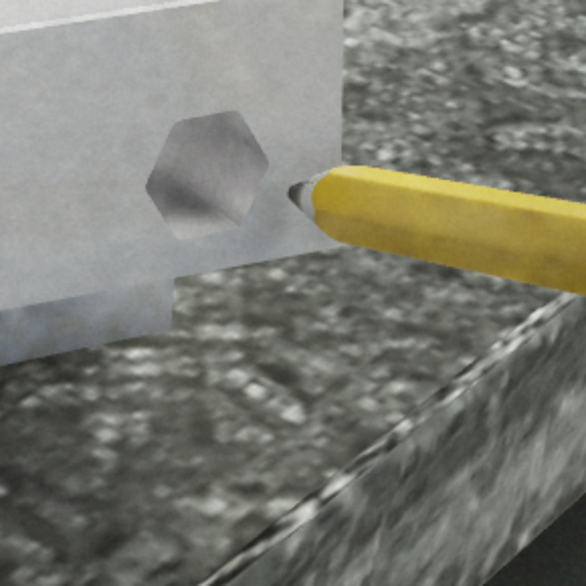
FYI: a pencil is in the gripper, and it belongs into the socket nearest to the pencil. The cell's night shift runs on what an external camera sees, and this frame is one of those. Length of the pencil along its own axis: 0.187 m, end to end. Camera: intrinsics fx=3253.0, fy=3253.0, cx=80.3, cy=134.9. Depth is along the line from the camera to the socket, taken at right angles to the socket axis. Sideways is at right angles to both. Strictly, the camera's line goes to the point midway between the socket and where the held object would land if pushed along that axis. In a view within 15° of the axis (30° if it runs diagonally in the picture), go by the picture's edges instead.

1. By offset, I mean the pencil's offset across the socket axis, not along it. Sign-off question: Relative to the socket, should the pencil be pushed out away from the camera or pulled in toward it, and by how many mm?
In toward the camera, 8 mm
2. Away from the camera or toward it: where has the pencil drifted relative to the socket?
Away from it
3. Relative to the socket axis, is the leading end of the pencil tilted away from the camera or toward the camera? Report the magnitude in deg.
Away, 9°
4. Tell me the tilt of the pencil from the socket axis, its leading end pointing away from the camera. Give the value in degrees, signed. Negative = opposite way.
9
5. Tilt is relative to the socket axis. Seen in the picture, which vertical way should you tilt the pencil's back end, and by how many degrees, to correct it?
Down, 11°
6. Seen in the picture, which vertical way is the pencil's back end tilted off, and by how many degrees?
Up, 11°
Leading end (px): x=294, y=192
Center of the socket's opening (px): x=207, y=175
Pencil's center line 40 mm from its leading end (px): x=502, y=233
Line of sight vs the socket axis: 33°
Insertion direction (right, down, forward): [-0.40, -0.31, 0.86]
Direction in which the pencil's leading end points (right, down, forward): [-0.40, -0.07, 0.92]
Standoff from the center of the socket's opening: 0.2 cm
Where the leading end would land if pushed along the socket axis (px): x=284, y=186
